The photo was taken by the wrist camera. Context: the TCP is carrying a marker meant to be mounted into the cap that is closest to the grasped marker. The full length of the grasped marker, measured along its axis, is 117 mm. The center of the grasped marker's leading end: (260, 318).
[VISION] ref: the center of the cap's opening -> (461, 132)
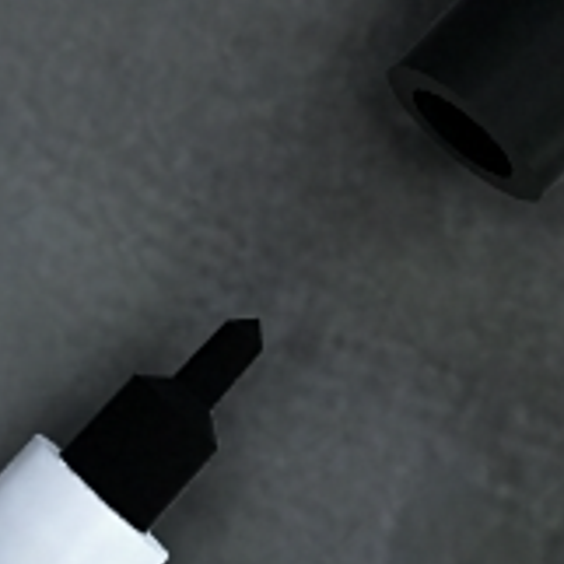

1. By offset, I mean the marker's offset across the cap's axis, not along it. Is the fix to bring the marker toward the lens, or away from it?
Toward the lens, 2.3 mm.

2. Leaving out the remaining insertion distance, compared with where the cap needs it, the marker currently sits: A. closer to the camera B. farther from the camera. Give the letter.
B

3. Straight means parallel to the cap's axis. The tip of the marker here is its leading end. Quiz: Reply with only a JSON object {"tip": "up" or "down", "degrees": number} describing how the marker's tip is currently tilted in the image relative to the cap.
{"tip": "up", "degrees": 4}

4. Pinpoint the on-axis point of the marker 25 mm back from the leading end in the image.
(71, 527)

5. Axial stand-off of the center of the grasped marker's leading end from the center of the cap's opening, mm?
23.4 mm

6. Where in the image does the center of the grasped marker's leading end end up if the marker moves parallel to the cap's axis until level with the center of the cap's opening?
(453, 135)

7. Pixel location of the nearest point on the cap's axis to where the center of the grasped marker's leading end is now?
(264, 318)

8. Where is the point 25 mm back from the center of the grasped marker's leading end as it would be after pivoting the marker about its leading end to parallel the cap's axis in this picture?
(55, 511)
